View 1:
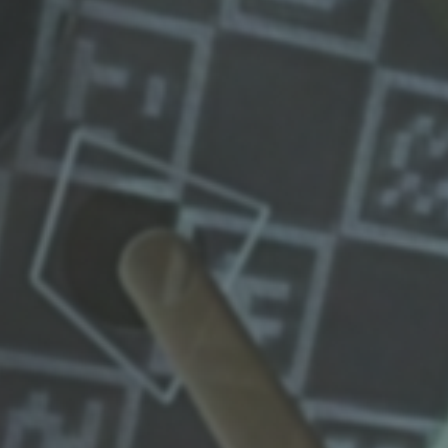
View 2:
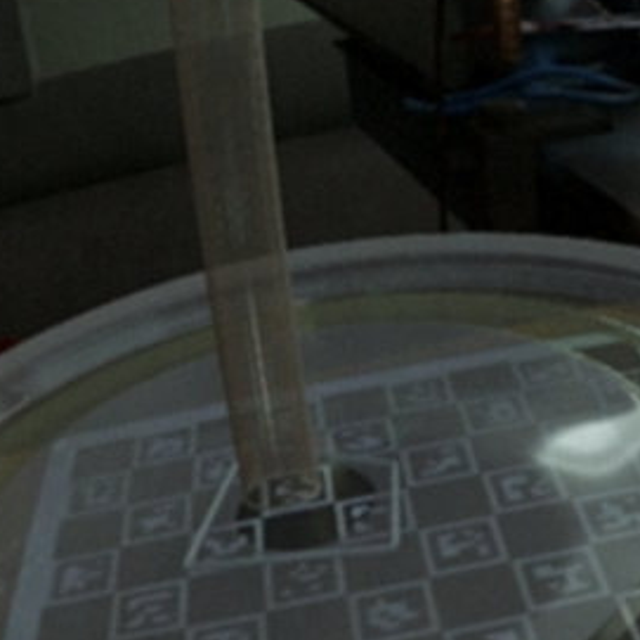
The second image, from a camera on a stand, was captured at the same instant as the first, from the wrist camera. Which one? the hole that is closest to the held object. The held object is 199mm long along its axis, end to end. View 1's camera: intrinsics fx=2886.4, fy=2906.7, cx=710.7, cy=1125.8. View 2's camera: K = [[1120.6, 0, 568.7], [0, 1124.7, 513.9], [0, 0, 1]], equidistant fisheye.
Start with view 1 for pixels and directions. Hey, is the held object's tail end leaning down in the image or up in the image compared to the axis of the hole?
Down
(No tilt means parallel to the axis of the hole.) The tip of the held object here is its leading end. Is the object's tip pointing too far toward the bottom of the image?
No
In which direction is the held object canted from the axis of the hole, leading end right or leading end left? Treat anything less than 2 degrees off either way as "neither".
Right
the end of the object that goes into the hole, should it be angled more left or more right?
left
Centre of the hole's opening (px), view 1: (156, 267)
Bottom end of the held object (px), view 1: (159, 267)
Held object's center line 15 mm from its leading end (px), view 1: (209, 347)
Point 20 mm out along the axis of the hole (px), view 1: (241, 346)
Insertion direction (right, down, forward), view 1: [-0.44, -0.50, 0.75]
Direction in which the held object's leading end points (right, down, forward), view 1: [-0.37, -0.58, 0.72]
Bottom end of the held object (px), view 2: (282, 492)
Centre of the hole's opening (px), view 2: (283, 499)
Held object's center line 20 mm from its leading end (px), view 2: (241, 234)
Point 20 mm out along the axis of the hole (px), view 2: (231, 255)
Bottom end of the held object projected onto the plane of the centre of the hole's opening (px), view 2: (284, 500)
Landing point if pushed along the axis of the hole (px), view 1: (156, 265)
